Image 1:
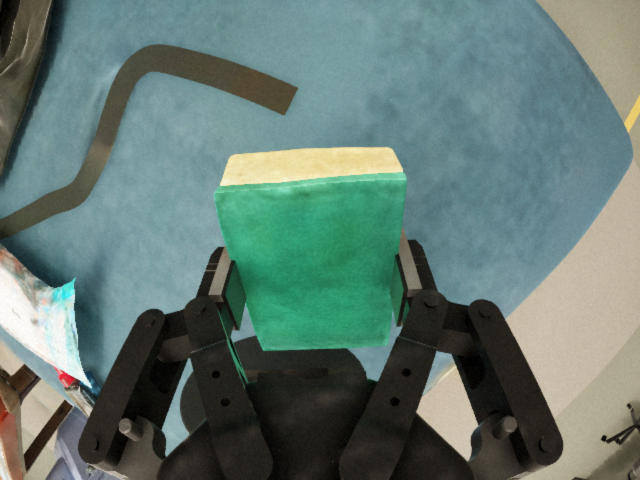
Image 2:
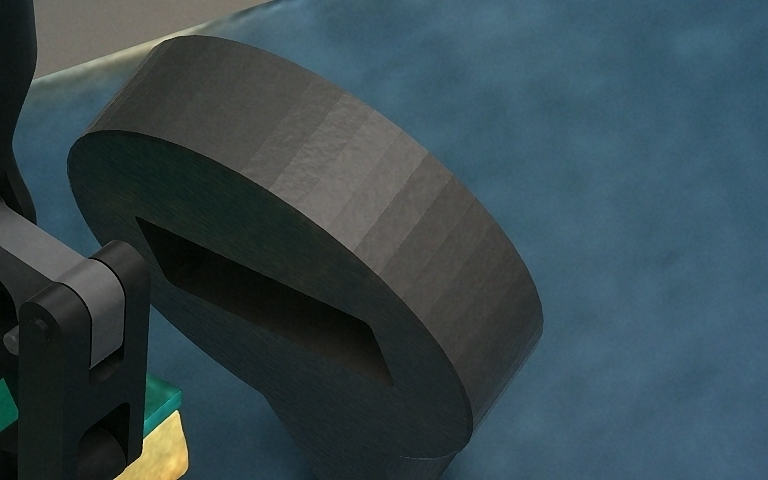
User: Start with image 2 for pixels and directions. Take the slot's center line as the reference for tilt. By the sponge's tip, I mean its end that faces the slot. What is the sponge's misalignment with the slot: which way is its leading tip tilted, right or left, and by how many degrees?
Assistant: Right, 12 degrees
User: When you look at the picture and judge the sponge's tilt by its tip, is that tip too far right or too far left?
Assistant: The tip is too far right.
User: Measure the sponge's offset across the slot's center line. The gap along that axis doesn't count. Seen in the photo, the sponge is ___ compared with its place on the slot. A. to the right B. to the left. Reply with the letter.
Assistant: B
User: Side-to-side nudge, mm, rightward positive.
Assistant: 23.6 mm
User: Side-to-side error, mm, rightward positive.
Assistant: -23.6 mm
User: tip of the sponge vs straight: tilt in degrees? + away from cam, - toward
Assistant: +17°
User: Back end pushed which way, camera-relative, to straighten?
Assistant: Away from the camera.
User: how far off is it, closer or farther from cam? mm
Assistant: farther, 26.3 mm
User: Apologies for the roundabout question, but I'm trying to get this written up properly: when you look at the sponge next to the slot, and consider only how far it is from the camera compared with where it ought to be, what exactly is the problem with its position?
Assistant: It's too far from the camera
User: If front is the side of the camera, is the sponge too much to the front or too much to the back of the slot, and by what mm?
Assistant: Too much to the back, 26.3 mm.
